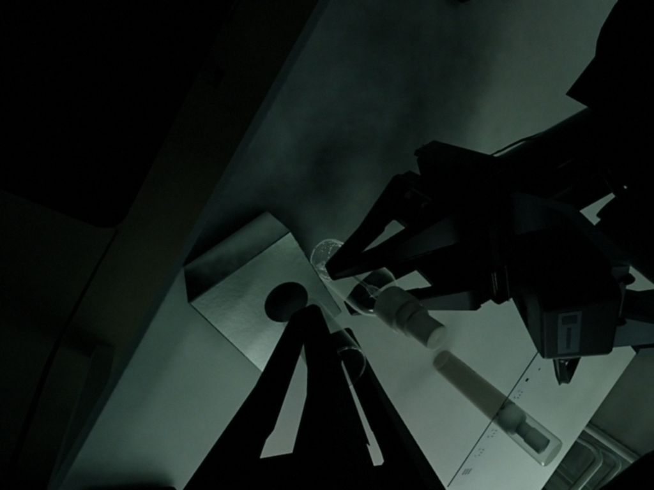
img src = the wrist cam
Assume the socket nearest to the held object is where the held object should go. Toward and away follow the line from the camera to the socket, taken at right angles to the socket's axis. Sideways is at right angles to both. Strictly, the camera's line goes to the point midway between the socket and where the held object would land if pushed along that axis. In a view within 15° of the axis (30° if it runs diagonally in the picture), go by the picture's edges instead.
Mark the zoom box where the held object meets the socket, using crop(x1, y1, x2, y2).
crop(230, 260, 350, 380)
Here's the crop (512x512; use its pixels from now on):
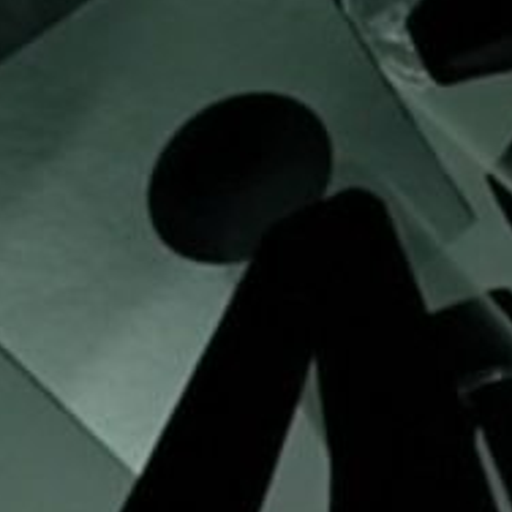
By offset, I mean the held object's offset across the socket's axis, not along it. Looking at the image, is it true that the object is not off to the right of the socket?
No
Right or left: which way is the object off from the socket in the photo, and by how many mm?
Right, 2.9 mm
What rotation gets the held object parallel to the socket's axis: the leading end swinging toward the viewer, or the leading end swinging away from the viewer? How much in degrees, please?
1° toward
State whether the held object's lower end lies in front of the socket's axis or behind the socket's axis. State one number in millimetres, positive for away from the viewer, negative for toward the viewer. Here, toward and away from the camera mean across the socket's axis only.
-3.1
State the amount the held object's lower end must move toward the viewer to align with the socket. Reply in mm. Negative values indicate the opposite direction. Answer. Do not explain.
-3.1
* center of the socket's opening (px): [243, 180]
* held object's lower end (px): [318, 248]
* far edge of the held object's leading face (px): [359, 307]
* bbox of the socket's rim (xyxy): [148, 92, 332, 264]
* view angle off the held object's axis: 40°
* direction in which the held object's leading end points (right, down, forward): [-0.45, -0.32, 0.84]
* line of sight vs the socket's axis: 37°
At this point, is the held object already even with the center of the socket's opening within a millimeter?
no
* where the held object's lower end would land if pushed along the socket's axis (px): [250, 153]
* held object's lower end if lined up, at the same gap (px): [310, 278]
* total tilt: 1°
